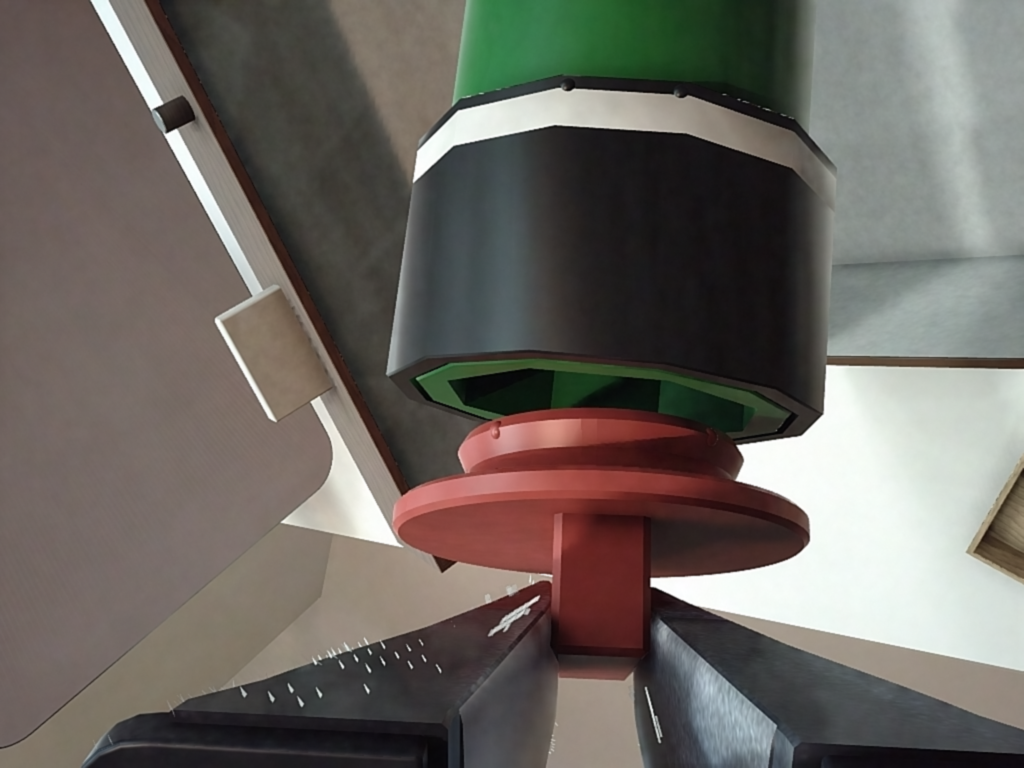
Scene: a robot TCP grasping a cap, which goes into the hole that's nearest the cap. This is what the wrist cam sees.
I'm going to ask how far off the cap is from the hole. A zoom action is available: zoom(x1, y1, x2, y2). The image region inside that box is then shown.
zoom(370, 138, 1000, 768)
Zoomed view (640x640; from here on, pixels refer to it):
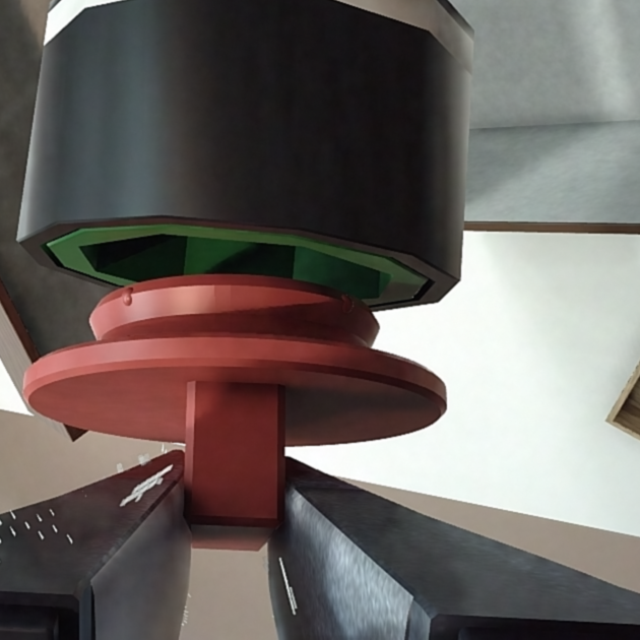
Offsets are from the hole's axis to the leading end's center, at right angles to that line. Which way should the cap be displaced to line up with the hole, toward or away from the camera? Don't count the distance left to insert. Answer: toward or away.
toward
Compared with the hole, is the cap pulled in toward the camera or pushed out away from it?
Pushed out
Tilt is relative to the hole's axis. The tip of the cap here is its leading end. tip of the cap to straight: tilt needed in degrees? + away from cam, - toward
-7°
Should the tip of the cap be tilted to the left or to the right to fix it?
The tip should be tilted to the right.
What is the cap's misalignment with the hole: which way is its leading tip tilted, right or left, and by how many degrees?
Left, 4 degrees
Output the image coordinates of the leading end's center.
(233, 316)
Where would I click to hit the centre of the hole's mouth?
(233, 273)
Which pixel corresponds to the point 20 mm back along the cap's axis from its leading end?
(230, 456)
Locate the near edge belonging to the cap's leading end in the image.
(236, 271)
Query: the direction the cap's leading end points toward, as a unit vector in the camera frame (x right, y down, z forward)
[0.05, -0.94, 0.33]
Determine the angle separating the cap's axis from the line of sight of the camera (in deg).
74 degrees
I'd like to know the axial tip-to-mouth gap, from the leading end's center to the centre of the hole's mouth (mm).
6 mm
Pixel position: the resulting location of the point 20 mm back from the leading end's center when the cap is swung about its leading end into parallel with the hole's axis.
(219, 457)
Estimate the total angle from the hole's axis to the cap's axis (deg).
8 degrees
